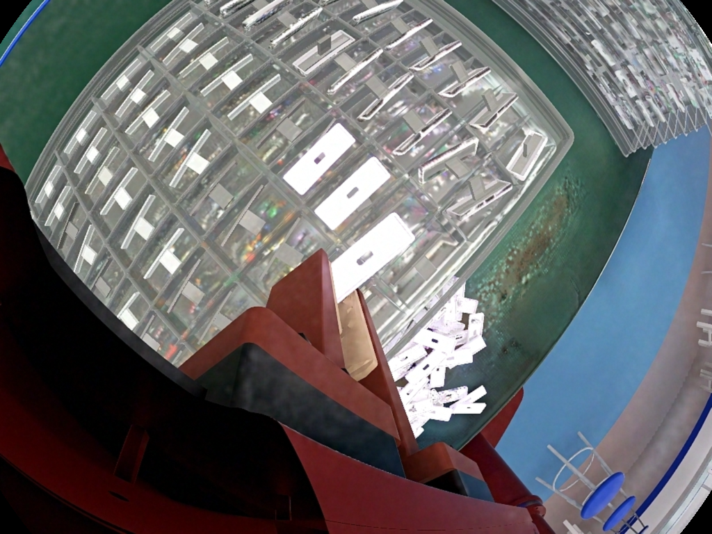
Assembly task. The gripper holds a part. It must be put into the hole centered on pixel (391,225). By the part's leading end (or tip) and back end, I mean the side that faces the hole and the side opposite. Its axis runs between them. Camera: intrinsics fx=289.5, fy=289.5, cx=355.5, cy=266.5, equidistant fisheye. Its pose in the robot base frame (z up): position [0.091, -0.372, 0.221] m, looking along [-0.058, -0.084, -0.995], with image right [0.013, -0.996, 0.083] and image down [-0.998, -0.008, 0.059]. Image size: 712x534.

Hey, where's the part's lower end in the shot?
x=364, y=257
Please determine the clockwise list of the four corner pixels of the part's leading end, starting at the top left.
x=313, y=277, x=393, y=211, x=414, y=238, x=336, y=302
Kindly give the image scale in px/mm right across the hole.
2.2
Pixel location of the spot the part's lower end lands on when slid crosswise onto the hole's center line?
x=405, y=220
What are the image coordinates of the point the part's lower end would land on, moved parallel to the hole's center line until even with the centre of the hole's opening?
x=358, y=256
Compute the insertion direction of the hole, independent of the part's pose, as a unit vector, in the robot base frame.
[0.00, 0.00, -1.00]
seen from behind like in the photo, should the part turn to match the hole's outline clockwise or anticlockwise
anticlockwise
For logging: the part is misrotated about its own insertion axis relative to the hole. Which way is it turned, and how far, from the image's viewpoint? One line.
clockwise 5 degrees
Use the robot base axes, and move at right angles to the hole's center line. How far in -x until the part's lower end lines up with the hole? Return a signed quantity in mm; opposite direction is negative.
-13.5
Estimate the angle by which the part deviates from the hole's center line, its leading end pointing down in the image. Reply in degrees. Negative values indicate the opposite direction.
-6
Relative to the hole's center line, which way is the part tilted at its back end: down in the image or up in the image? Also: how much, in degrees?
Down, 6°
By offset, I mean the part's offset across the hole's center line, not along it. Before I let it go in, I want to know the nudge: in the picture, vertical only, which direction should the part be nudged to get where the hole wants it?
Up
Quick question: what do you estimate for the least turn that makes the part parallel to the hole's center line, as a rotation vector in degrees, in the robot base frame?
[0, 6, 0]
